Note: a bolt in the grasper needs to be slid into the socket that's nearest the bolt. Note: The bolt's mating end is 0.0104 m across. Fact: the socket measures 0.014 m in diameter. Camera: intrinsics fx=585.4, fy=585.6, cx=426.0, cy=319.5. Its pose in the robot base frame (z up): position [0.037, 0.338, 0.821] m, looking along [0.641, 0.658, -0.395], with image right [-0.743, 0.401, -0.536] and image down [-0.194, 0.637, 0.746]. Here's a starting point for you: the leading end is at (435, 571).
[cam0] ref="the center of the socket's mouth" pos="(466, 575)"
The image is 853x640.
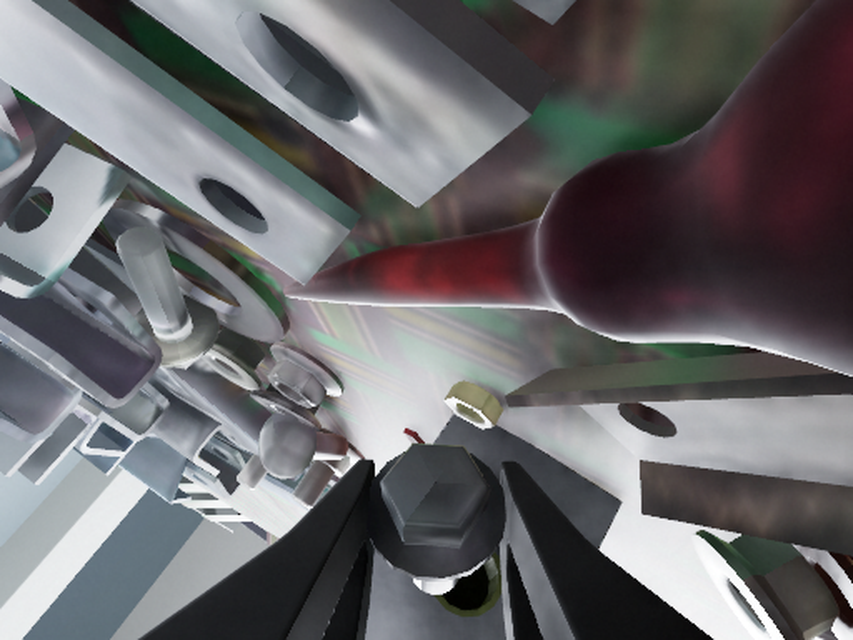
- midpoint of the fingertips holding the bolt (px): (437, 486)
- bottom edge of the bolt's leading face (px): (436, 597)
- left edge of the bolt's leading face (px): (410, 571)
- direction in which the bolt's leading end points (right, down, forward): [0.01, 0.71, 0.71]
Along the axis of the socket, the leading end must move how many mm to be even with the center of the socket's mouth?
Can't tell exactly when looking along the axis: about 3 to 18 mm. A look from the side would help.
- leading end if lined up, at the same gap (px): (469, 571)
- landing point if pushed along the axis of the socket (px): (435, 574)
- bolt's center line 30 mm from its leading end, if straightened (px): (438, 554)
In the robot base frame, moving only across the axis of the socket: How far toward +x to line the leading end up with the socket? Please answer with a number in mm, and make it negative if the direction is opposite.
-5.3
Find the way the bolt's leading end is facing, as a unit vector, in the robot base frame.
[0.30, 0.92, 0.24]
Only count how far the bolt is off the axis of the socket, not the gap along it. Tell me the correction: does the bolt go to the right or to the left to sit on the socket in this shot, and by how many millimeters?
To the right, 7.0 millimeters
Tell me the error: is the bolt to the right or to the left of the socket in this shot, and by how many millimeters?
To the left, 7.0 millimeters
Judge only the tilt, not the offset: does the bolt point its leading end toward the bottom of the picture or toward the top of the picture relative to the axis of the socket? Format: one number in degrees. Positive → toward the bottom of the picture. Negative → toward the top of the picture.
17
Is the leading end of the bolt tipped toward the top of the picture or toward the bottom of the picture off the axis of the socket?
down
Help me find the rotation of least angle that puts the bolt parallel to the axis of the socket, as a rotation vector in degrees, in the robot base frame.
[-12, 7, -10]
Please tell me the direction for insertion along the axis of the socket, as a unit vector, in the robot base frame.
[0.47, 0.88, 0.00]
